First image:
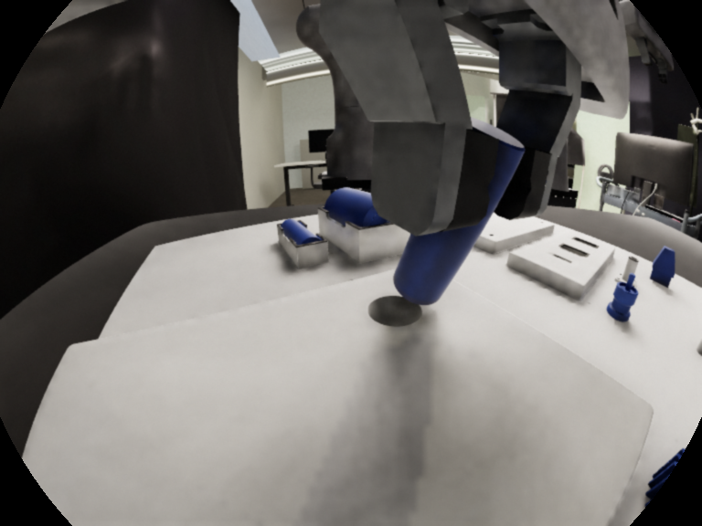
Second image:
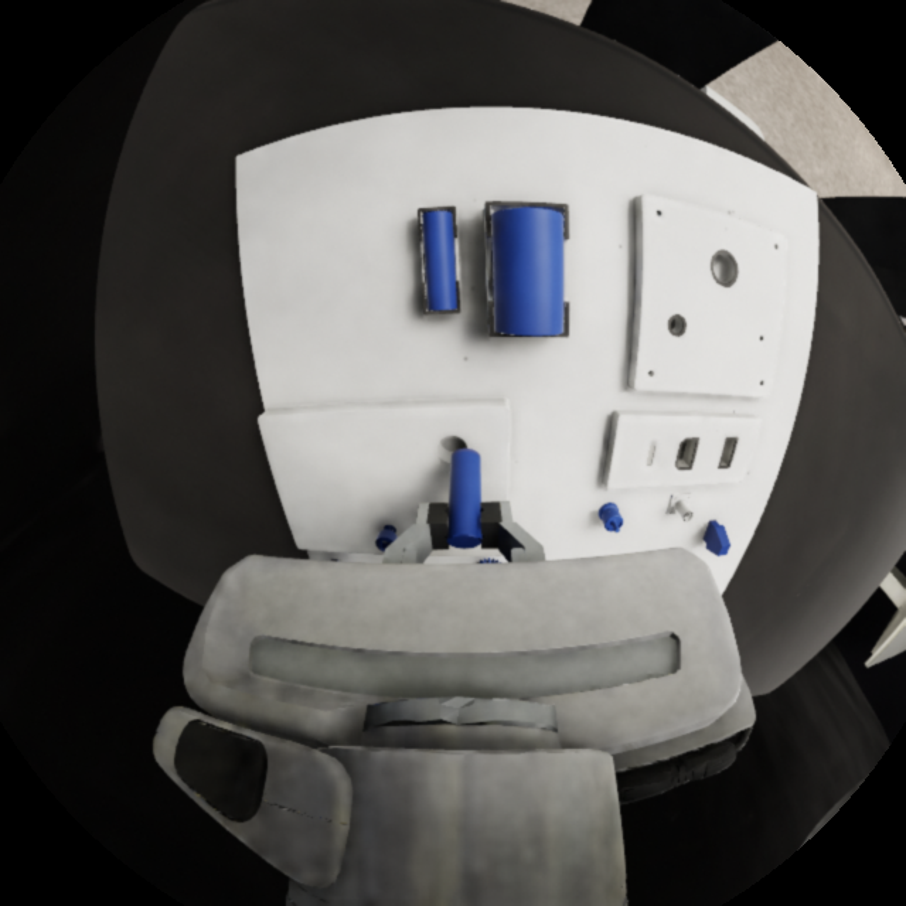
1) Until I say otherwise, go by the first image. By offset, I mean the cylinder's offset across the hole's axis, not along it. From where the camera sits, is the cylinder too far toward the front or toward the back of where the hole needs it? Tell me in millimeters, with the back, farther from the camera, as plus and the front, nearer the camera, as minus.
+4.1 mm

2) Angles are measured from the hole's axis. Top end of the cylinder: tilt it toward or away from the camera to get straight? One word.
away

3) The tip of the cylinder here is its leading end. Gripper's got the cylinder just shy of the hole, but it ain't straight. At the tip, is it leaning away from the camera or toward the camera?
Away

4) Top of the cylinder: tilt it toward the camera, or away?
Away

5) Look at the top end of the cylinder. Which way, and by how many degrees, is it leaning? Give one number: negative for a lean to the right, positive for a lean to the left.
-15°

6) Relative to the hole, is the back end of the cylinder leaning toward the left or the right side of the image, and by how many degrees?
Toward the right side, 15 degrees

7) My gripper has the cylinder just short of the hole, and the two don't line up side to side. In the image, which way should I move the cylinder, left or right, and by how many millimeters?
Left, 6.5 mm
